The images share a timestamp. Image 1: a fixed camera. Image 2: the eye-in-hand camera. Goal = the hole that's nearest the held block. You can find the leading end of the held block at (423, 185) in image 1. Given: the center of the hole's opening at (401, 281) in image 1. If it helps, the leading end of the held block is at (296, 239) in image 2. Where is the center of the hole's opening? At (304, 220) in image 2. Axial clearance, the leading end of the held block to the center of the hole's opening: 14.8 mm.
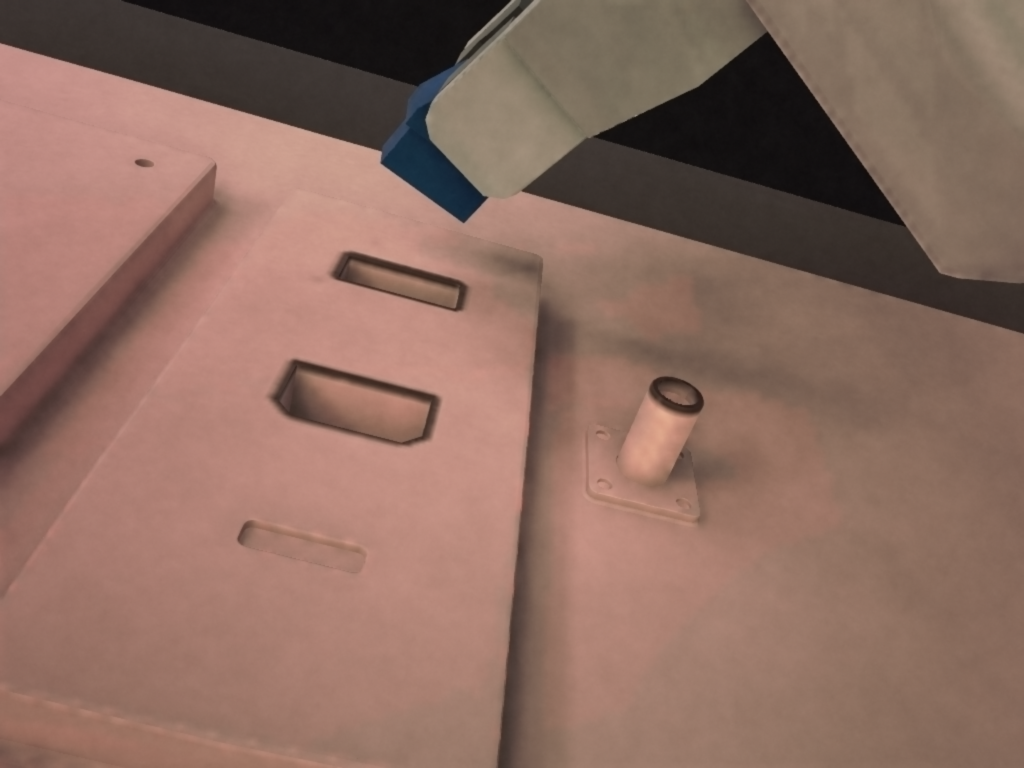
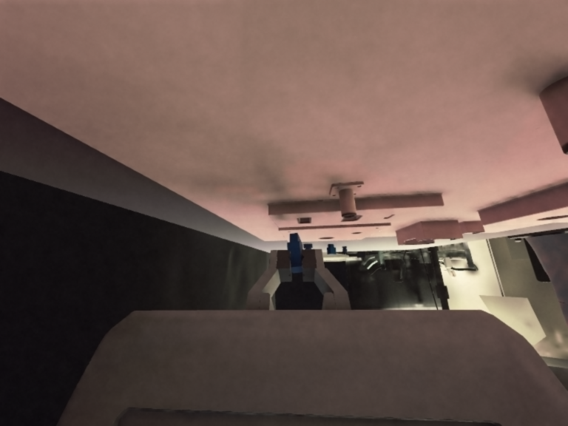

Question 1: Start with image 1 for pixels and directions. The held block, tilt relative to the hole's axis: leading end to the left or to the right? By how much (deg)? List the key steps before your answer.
Leading end at (423, 185)
10 mm back along its center line: (461, 143)
If it were straight, that would be at (436, 129)
The difference has a component of 27.4 px to the right
At about 6.17 px/mm, that's 27.4 / 6.17 = 4.4 mm
Its tail end leans asin(4.4 / 10) = 26° that way, so its leading end points to the left
So: 26° left
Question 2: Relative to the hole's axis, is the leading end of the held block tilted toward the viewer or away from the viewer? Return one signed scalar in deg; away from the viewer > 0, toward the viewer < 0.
3
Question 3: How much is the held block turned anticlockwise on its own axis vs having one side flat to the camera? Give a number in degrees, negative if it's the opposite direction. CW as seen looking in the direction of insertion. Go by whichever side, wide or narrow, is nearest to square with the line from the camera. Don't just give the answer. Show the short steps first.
Across its leading end, its midline runs from (381, 154) to (464, 214)
Square to the camera, that would run from (384, 148) to (462, 221)
So it's rolled about 18° anticlockwise
So: 18
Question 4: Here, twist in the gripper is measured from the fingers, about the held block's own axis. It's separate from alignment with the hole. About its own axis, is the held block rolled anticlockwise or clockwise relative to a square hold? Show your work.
Across its leading end, its midline runs from (381, 154) to (464, 214)
Square in the fingers, that would run from (382, 150) to (463, 219)
So it's rolled about 12° anticlockwise
So: anticlockwise
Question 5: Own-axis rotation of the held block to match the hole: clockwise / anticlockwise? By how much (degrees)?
10° clockwise
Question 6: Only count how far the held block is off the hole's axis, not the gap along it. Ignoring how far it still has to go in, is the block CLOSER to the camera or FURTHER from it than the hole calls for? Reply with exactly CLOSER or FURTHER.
FURTHER
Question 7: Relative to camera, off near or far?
Far
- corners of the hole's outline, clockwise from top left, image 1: (349, 254), (461, 285), (455, 308), (338, 277)
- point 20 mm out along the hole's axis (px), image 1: (426, 173)
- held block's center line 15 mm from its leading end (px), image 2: (296, 256)
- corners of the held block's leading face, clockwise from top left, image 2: (289, 233), (297, 232), (302, 244), (295, 245)
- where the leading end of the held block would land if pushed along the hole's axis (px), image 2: (295, 221)
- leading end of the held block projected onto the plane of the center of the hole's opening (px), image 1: (406, 261)
